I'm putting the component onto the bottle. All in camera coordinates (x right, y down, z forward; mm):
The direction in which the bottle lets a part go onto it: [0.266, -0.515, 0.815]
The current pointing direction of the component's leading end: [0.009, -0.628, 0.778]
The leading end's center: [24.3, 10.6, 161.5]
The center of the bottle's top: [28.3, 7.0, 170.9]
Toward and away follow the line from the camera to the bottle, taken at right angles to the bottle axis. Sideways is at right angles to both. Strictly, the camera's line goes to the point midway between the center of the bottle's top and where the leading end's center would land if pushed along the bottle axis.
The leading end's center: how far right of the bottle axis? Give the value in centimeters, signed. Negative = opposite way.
-0.15

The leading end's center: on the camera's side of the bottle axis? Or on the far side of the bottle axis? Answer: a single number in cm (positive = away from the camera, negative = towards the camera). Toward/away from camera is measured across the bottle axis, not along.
-0.18

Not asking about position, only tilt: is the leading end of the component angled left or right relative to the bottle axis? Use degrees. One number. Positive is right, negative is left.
-15

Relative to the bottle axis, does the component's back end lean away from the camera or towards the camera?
Away
